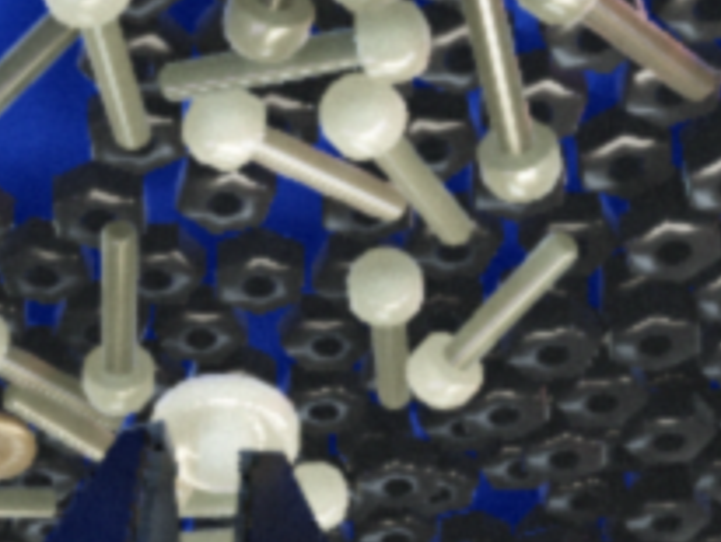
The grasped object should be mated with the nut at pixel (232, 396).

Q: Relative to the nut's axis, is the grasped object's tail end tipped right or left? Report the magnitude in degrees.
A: left, 2.0°

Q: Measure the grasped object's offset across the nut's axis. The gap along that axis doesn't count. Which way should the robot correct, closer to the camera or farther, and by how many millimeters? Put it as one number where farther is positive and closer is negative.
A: +18.1 mm

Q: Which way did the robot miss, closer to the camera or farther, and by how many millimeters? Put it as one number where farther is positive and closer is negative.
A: -18.1 mm

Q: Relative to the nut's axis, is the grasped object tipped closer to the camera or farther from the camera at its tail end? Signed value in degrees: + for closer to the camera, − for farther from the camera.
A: 8.1

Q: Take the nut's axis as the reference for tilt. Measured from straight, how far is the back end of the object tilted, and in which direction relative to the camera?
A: 8.1°, toward the camera

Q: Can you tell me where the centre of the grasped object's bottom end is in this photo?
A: (225, 427)

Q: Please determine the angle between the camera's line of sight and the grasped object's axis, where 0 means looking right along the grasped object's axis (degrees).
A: 45.6°

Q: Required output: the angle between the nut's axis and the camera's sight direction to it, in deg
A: 52.9°

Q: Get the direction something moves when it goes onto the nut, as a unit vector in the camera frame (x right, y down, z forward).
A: [0.00, -0.74, 0.67]

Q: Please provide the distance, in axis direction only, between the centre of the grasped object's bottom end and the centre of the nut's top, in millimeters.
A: 16.7 mm

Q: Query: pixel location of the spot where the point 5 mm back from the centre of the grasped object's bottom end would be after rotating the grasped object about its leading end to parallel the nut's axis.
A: (224, 480)

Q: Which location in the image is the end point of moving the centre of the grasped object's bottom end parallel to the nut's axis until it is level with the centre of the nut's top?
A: (226, 265)

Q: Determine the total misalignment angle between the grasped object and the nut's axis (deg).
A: 8.4°
